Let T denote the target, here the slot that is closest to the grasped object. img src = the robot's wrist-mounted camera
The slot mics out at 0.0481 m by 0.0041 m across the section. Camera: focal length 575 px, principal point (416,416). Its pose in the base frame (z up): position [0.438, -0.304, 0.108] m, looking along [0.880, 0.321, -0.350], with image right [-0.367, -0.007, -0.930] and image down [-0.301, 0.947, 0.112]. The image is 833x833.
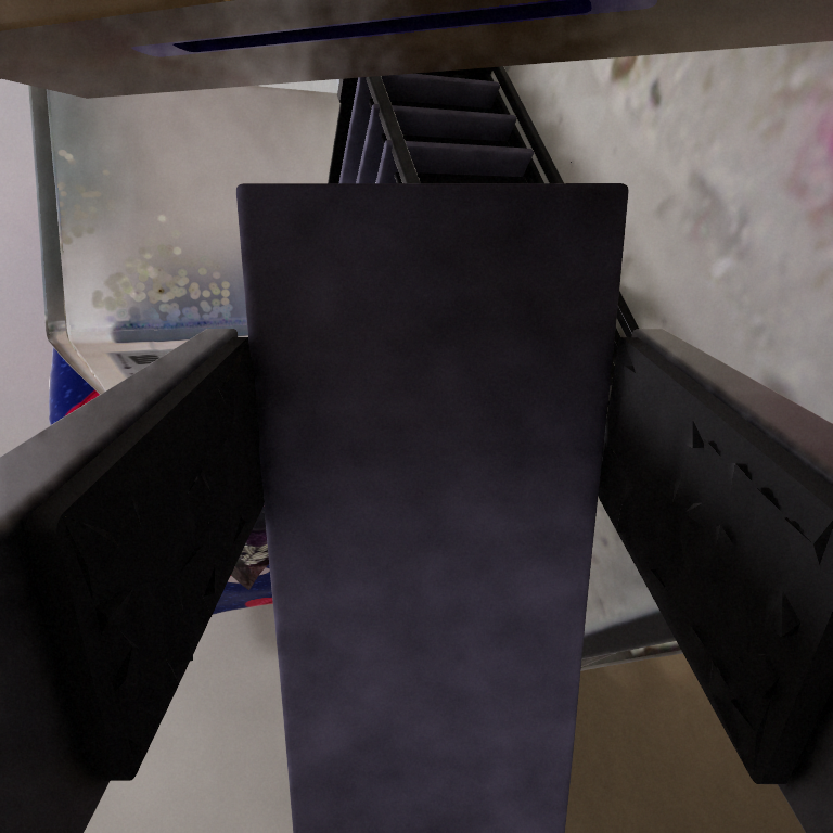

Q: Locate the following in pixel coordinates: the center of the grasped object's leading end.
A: (432,183)
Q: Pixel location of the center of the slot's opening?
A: (361,29)
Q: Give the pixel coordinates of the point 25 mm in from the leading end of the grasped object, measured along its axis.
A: (431,385)
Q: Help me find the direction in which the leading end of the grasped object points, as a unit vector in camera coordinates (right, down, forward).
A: [0.00, -0.95, -0.30]
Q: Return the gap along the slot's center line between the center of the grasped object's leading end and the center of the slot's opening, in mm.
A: 15
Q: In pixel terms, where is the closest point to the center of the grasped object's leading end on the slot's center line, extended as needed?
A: (364,182)
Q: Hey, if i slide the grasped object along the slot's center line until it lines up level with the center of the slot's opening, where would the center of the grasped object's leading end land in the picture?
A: (434,35)
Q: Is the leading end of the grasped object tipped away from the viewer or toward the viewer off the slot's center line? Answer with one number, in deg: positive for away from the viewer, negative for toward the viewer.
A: +1
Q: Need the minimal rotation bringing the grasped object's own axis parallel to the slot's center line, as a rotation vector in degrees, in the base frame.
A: [0, 0, -1]
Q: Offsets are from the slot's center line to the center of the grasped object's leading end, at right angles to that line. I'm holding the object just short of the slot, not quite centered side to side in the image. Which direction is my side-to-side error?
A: Rightward.
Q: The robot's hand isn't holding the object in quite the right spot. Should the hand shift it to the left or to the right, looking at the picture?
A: It should shift it to the left.
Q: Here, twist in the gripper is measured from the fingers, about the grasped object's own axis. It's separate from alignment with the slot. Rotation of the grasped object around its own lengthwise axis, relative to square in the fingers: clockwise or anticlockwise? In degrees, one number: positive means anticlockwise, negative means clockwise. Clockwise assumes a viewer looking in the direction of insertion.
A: -1
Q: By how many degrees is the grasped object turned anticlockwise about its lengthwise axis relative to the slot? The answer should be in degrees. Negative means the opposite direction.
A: -20
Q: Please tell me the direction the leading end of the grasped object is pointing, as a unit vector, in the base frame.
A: [0.02, -1.00, 0.00]
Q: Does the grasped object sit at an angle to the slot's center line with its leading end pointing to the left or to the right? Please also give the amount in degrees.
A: 0°
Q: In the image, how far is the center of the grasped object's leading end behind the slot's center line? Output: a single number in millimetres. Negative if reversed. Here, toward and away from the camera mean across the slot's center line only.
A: +2
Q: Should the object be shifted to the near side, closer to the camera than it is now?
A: Yes
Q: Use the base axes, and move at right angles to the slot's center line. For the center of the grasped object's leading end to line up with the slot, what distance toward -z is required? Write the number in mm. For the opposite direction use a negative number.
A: -8
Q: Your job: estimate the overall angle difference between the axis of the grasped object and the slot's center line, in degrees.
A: 1
